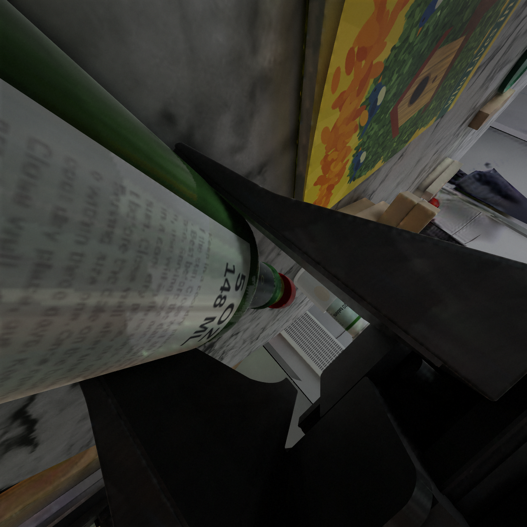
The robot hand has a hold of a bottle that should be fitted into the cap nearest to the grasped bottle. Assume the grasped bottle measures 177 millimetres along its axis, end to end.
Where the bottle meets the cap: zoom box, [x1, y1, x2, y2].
[180, 220, 300, 340]
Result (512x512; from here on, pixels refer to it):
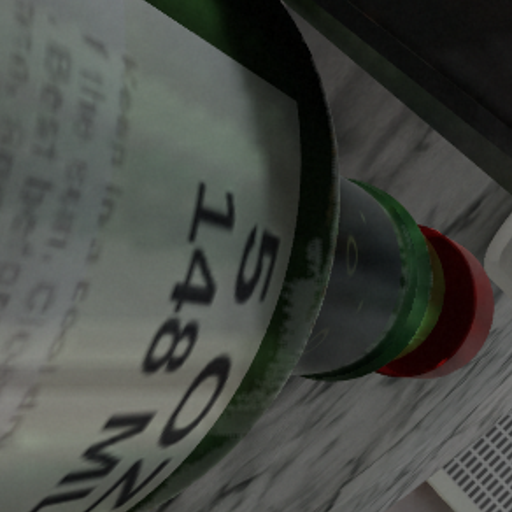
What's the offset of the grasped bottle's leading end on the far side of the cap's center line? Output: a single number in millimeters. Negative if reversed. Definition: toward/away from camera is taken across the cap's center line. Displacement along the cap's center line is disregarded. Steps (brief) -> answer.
Leading end at x=372, y=288, cap at x=400, y=299
Gap along the axis ≈ 3.0 mm
Pushed straight in, it lands at x=378, y=290
Its miss has a component of 23.9 px to the far side
Scale that way ≈ 6.27 px/mm
Offset = 23.9 / 6.27 = 3.8 mm
Answer: +3.8
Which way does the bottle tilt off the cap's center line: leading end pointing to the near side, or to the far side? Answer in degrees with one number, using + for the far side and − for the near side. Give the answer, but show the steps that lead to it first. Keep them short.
If it were straight, the bottle would be seen about 19° from end-on
It's seen about 18° from end-on
Its tail end leans 19 - 18 = 1° to the near side, so its leading end points to the far side
Answer: +1
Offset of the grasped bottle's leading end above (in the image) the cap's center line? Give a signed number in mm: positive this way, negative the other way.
+0.3
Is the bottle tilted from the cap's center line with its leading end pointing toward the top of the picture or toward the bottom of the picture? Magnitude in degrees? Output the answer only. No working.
Up, 1°
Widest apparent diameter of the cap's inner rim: 149 px
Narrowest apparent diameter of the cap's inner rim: 141 px
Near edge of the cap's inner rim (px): x=470, y=321
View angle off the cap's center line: 17°
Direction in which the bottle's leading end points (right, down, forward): [0.32, 0.17, 0.93]
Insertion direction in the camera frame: [0.33, 0.20, 0.92]
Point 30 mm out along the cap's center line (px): x=330, y=277
